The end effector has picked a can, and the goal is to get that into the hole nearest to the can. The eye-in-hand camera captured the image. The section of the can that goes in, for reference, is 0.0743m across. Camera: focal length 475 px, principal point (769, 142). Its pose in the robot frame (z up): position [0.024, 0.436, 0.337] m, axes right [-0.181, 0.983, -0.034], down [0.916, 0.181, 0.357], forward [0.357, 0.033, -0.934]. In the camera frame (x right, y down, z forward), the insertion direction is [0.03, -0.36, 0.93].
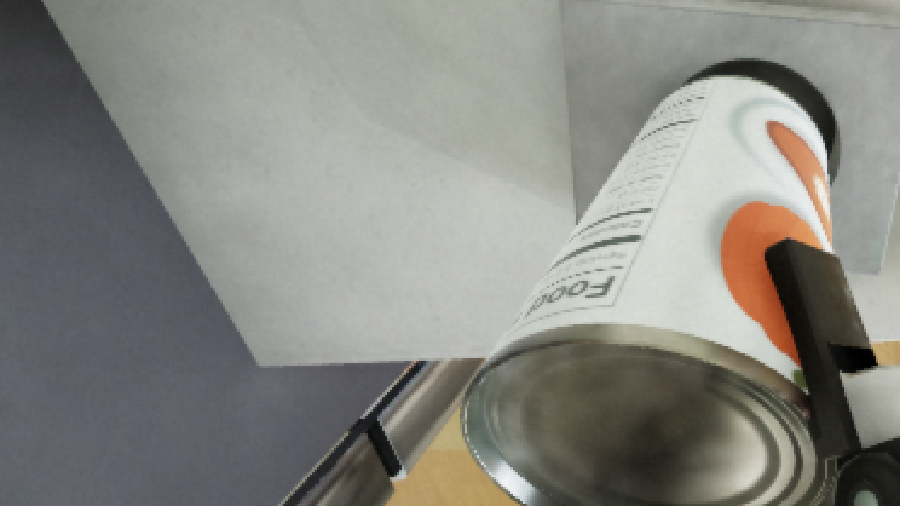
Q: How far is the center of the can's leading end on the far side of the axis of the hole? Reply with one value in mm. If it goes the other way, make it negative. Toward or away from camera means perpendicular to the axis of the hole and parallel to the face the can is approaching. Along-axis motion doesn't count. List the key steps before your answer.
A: Leading end at (734, 163), hole at (748, 151)
Gap along the axis ≈ 15.0 mm
Pushed straight in, it lands at (737, 148)
Its miss has a component of 0.3 px closer to the camera
Scale that way ≈ 2.18 px/mm
Offset = 0.3 / 2.18 = 0.1 mm
=> -0.1
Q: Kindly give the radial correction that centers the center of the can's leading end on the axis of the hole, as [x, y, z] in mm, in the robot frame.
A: [0.4, 4.8, 0.0]
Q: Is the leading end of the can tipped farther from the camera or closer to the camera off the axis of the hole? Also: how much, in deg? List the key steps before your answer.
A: Leading end at (734, 163)
50 mm back along its center line: (710, 248)
If it were straight, that would be at (716, 229)
The difference has a component of 20.5 px farther from the camera
At about 2.85 px/mm, that's 20.5 / 2.85 = 7.2 mm
Its tail end leans asin(7.2 / 50) = 8° that way, so its leading end points closer to the camera
=> Closer, 8°
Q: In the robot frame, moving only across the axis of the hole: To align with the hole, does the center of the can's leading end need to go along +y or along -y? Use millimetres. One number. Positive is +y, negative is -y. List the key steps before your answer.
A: Move right ≈ 4.8 mm, along [0.05, 1.00, 0.00]
Move farther from the camera ≈ 0.2 mm, along [1.00, -0.05, 0.00]
y: 4.8 × 1.0 + 0.2 × -0.05 = 4.8 mm
=> 4.8
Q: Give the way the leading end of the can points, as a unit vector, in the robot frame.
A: [-0.14, 0.02, -0.99]
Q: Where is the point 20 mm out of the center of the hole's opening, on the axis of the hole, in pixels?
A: (744, 171)
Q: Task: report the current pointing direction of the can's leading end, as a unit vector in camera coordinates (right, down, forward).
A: [0.08, -0.48, 0.87]
